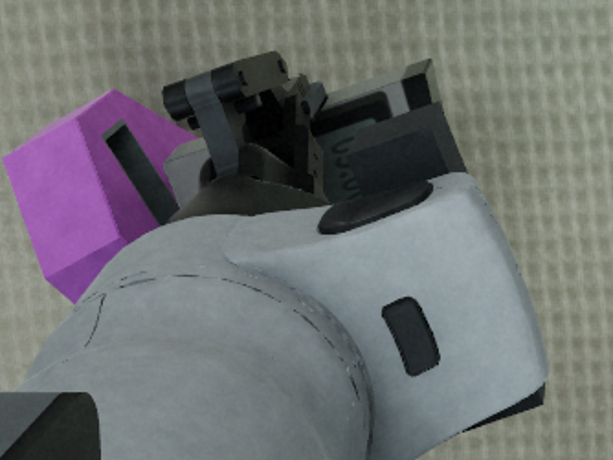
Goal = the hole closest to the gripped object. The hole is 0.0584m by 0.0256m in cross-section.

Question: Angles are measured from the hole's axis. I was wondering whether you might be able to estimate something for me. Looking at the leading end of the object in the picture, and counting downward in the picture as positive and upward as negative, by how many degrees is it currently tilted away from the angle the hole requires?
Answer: -12°

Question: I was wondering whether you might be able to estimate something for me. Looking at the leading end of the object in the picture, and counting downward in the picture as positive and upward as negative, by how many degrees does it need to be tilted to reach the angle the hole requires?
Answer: +12°

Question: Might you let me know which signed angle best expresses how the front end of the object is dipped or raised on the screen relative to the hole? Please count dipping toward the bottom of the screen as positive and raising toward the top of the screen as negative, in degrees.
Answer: -12°

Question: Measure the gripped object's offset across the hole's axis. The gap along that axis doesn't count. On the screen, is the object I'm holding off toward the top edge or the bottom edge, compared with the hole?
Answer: bottom

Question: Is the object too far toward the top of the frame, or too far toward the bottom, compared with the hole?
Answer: Too far toward the bottom

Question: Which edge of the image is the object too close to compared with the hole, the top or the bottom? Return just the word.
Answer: bottom

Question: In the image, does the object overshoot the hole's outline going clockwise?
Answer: No.

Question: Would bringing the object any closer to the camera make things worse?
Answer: No

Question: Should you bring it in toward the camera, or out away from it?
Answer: In toward the camera

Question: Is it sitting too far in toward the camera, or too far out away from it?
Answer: Too far out away from it
